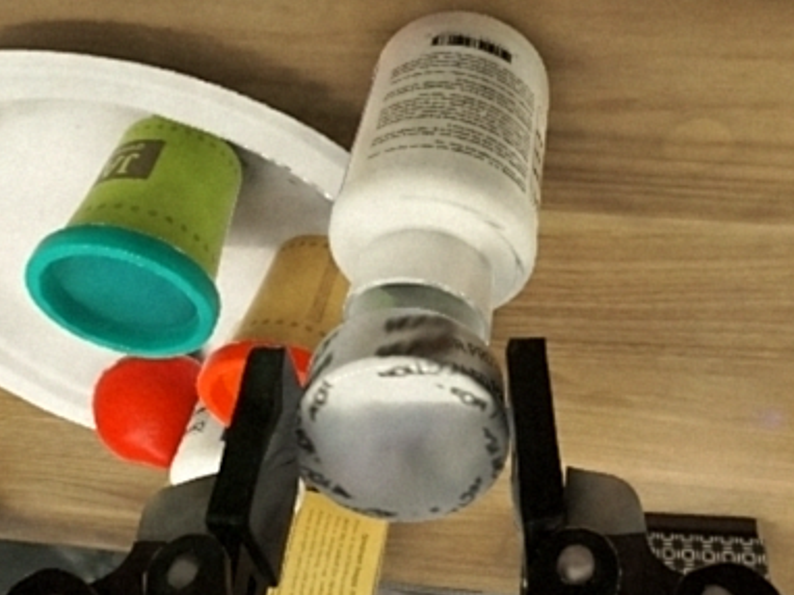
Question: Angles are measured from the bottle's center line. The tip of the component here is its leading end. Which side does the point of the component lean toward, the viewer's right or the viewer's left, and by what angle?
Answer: The viewer's left, 3°
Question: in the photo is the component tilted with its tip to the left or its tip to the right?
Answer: left
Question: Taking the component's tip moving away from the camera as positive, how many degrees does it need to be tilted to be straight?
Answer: -19°
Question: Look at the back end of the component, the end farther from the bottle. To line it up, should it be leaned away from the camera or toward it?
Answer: Away
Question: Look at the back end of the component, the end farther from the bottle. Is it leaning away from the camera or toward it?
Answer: Toward it
